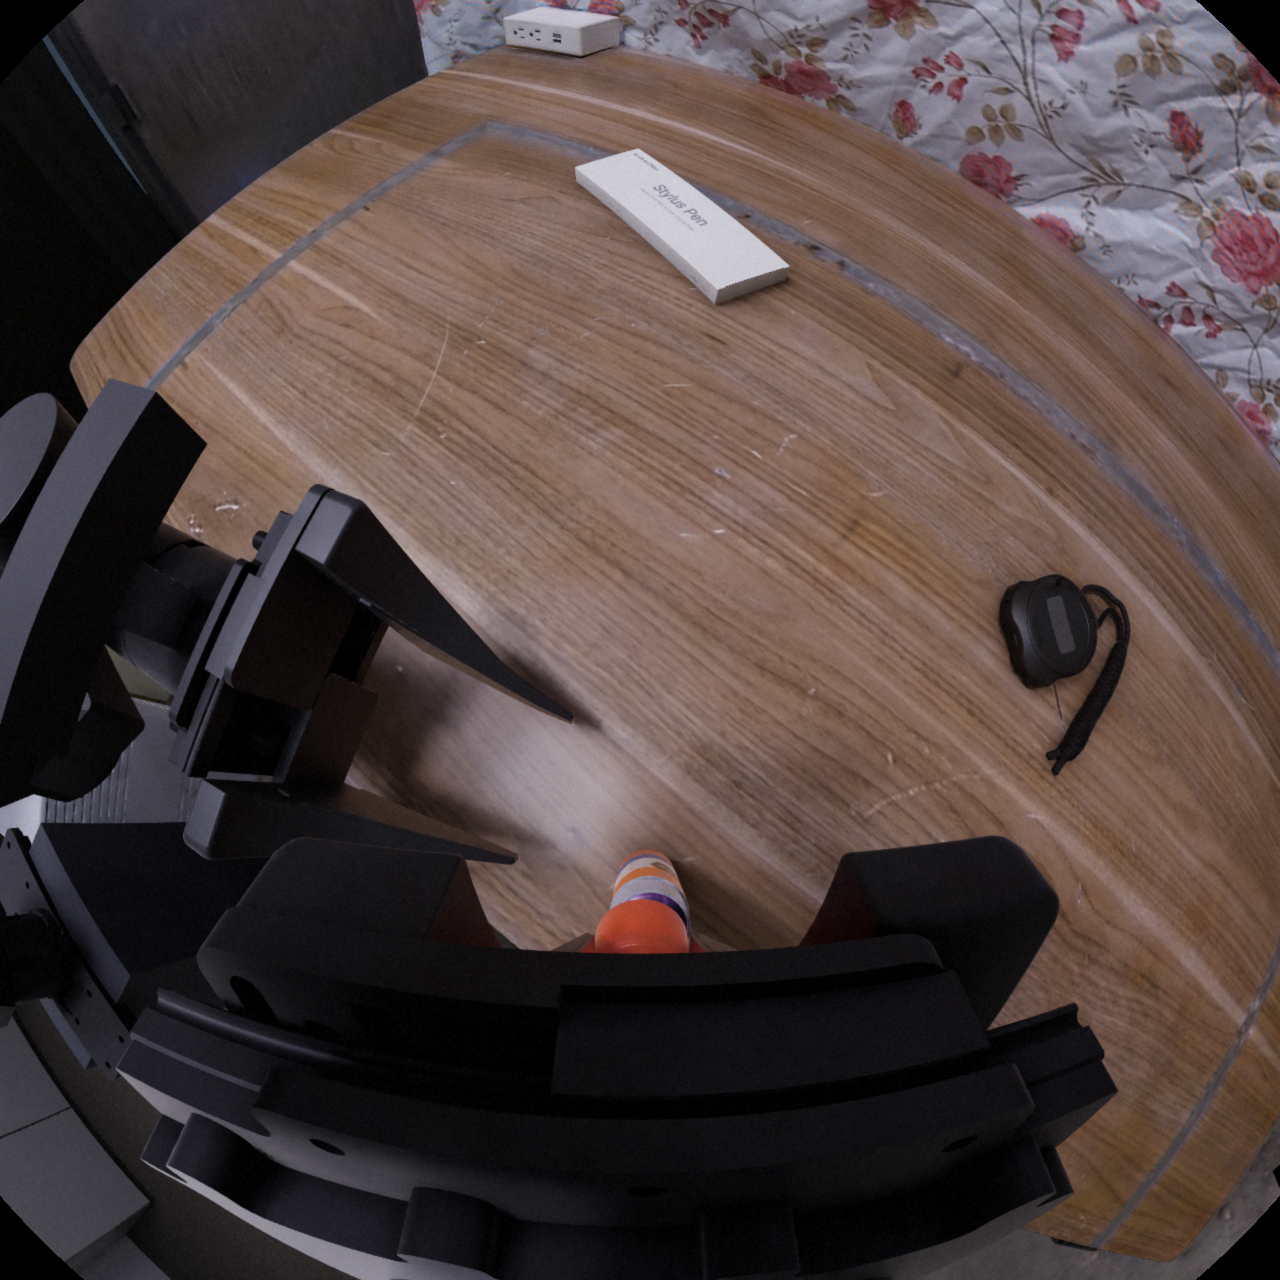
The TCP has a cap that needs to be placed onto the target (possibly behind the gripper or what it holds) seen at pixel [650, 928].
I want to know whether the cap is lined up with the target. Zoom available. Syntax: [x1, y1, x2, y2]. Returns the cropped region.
[530, 820, 720, 1010]
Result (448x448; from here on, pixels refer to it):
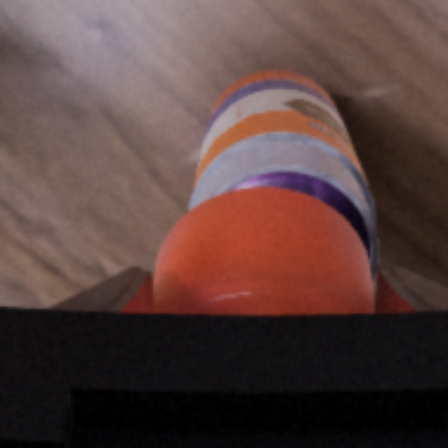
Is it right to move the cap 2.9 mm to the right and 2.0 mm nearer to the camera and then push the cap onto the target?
Not yet. Tilt the cap's rear end 13 degrees nearer to the camera, pivoting on its leading end. Then make that move, and slide it straight on.
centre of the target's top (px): [284, 255]
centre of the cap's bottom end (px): [262, 279]
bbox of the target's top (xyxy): [189, 165, 379, 342]
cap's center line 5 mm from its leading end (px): [263, 298]
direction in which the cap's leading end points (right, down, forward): [-0.01, 0.00, 1.00]
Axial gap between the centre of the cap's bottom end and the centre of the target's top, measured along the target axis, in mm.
Unclear when looking along the axis: roughly 0 to 12 mm. A side view would settle it.
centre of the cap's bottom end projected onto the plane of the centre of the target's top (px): [262, 270]
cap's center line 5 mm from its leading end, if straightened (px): [262, 290]
